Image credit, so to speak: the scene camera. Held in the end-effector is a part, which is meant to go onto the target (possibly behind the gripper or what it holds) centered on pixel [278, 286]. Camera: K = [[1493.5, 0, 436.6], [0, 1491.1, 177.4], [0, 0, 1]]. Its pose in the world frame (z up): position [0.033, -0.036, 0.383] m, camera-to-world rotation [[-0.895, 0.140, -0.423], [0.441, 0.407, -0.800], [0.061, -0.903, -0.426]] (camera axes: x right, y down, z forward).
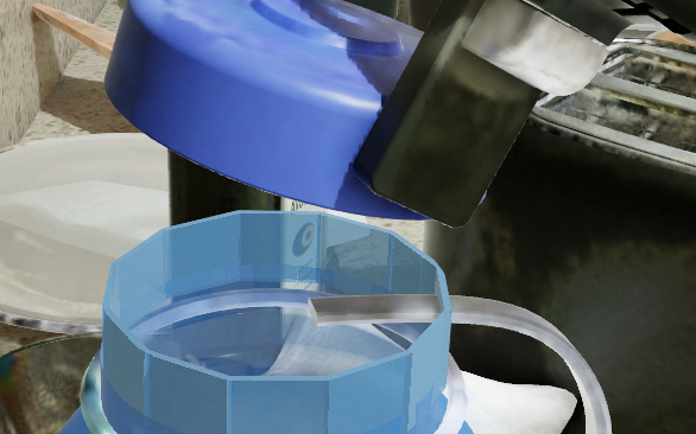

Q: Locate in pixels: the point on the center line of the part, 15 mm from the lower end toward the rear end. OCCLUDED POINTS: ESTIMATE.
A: [319, 59]
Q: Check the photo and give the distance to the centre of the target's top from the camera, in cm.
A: 28.8 cm
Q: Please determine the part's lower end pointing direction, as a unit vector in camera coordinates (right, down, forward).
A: [-0.28, 0.92, 0.29]
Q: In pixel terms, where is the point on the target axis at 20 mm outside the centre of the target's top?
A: [279, 192]
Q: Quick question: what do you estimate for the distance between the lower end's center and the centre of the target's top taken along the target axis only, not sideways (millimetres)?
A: 32.5 mm
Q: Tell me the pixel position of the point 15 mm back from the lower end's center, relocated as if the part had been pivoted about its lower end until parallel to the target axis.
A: [300, 60]
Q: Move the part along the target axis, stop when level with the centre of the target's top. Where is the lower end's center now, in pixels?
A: [294, 293]
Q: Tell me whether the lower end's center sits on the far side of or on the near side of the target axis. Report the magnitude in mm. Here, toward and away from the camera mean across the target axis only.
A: near side, 2.7 mm
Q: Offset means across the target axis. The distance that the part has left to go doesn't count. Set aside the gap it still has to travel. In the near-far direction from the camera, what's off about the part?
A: It's too near the camera.
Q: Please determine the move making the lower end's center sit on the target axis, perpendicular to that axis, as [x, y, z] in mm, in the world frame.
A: [2.0, -3.7, 0.0]
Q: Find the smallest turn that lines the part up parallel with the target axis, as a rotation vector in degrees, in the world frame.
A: [-1, 14, 0]
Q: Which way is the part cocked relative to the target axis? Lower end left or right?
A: left
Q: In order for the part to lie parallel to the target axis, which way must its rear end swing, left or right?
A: left
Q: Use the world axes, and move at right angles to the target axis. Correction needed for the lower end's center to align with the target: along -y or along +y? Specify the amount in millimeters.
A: -y, 3.7 mm
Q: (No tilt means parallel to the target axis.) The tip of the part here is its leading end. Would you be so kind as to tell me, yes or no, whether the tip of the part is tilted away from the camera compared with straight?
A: No
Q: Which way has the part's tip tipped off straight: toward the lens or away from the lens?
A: Toward the lens, by 6°.
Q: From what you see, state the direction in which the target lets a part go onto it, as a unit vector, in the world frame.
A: [0.00, 0.00, -1.00]
